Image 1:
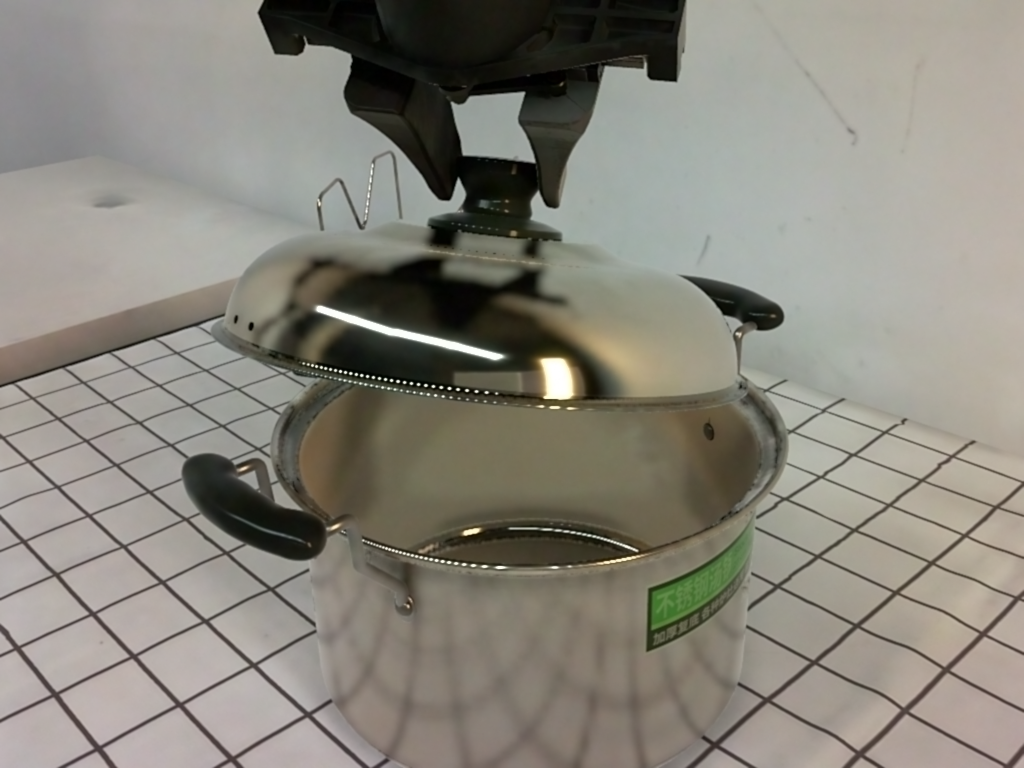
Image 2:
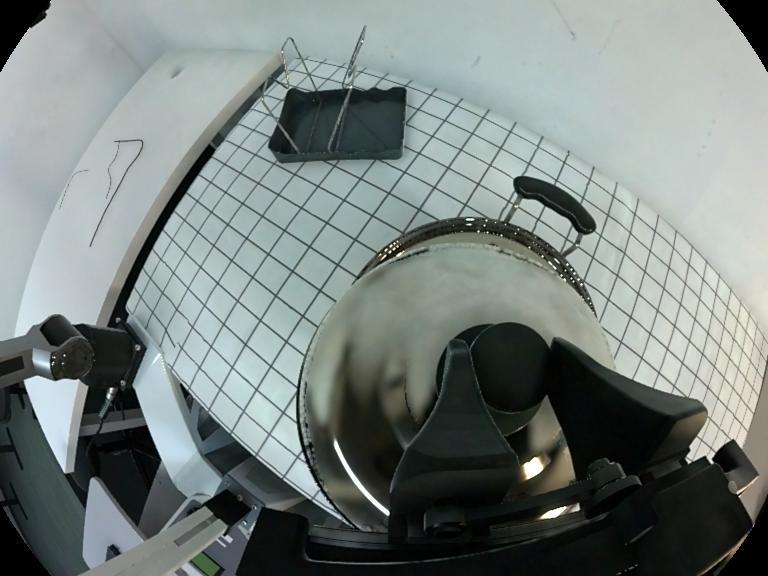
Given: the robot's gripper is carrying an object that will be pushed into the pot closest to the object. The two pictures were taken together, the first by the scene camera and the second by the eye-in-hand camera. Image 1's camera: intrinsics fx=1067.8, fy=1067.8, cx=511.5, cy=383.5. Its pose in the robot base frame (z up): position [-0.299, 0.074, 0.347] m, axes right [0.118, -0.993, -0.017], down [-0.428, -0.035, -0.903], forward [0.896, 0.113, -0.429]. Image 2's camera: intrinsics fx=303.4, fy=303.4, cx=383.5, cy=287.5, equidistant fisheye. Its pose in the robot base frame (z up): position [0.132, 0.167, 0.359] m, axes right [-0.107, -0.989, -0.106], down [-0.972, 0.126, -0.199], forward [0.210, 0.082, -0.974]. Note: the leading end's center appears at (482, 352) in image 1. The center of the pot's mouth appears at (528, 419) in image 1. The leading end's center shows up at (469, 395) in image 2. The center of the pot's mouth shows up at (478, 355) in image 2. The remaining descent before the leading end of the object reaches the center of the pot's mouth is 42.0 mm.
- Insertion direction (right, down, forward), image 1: [0.02, 0.90, 0.43]
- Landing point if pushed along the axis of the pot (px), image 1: (485, 442)
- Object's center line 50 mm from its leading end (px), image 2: (494, 381)
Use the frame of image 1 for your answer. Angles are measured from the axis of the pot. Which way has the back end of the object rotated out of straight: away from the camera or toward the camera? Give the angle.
Away from the camera, 15°
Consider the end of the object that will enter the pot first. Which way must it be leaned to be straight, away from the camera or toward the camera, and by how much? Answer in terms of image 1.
Away from the camera, 15°
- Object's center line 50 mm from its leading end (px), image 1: (495, 230)
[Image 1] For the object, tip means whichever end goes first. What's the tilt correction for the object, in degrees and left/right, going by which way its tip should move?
8° right
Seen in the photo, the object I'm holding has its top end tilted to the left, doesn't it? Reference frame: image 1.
No
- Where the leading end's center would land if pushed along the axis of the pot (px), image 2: (460, 387)
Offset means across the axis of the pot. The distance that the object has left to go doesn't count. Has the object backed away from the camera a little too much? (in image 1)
No
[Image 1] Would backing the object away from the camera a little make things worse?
No
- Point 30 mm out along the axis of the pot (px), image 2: (486, 356)
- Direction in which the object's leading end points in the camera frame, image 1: [-0.11, 0.98, 0.18]
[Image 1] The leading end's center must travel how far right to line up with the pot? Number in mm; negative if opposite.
19
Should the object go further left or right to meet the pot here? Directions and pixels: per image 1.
right
